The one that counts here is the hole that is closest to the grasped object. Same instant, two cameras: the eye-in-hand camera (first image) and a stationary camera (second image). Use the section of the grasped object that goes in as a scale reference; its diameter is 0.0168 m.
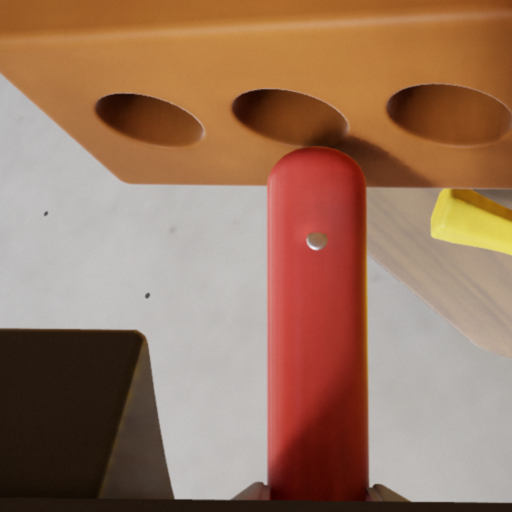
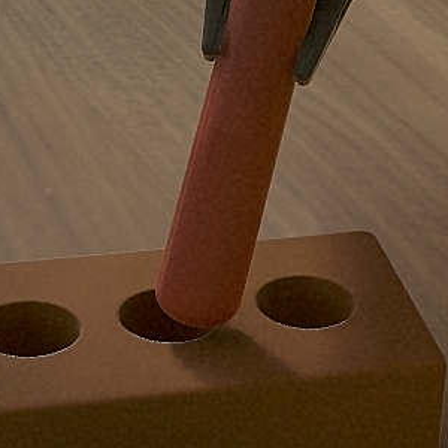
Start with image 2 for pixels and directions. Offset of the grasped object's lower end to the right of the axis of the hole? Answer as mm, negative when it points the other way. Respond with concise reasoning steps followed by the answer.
Leading end at (192, 316), hole at (169, 315)
Gap along the axis ≈ 3.4 mm
Pushed straight in, it lands at (191, 331)
Its miss has a component of 22.5 px right
Scale that way ≈ 5.1 px/mm
Offset = 22.5 / 5.1 = 4.4 mm
=> +4.4
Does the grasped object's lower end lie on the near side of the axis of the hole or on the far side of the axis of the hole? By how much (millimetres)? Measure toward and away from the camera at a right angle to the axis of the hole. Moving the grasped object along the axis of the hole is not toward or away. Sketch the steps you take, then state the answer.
Image 2: leading end at (192, 316), hole at (169, 315)
Image 1: leading end at (316, 154), hole at (289, 119)
Let g be the gap along the axis, d the offset away from image 2's camera, and s the offset to the right in image 2
s ≈ 4.4 mm
In image 2 it looks -0.1 mm out along the axis: 0.85 g + 0.53 d = -0.1
In image 1 it looks 5.0 mm out along the axis: 0.89 g - 0.44 d - 0.11 s = 5.0
Solving: g = 3.4 mm, d = -5.6 mm
=> near side, 5.6 mm
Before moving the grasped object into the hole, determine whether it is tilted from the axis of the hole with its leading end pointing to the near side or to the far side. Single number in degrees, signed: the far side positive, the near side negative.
+1
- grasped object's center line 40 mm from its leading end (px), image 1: (317, 388)
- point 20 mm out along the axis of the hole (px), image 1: (267, 227)
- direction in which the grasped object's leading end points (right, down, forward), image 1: [0.00, -0.88, 0.48]
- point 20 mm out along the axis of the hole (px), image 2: (173, 227)
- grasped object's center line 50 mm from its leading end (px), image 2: (249, 93)
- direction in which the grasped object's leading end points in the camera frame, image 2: [-0.24, 0.83, 0.50]
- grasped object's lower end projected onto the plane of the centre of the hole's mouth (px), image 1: (319, 137)
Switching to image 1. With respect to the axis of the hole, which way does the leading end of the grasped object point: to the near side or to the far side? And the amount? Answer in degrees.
far side, 1 degree
